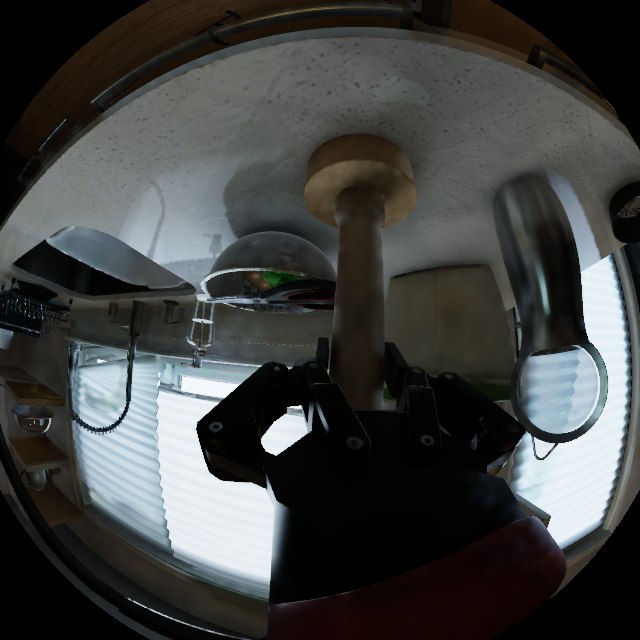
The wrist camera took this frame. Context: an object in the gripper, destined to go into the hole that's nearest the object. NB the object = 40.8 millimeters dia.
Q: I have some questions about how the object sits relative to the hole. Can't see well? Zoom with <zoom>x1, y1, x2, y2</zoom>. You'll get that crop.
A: <zoom>190, 150, 460, 420</zoom>
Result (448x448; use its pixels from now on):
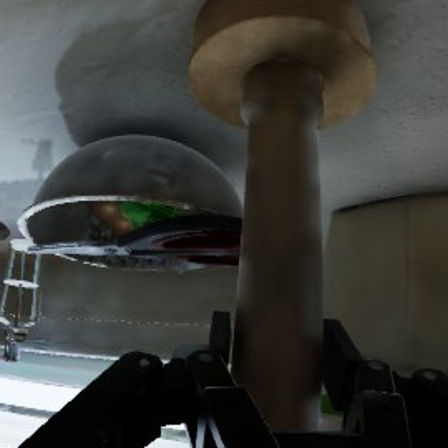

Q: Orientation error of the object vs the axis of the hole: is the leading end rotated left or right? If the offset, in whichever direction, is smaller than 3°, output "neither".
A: neither

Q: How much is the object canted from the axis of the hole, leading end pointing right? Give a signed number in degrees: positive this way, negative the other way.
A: +1

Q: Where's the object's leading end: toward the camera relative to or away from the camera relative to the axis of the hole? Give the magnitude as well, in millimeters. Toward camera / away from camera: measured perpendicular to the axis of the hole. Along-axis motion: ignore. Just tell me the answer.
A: toward, 2.9 mm

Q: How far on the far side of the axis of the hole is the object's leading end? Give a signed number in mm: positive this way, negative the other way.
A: -2.9
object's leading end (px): (282, 85)
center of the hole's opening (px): (282, 85)
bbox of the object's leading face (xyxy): [242, 59, 321, 107]
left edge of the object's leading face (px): (242, 85)
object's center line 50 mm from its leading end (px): (282, 169)
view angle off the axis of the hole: 51°
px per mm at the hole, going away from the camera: 1.2
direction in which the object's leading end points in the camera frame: [0.07, -0.97, 0.22]
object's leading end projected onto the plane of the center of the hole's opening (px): (281, 82)
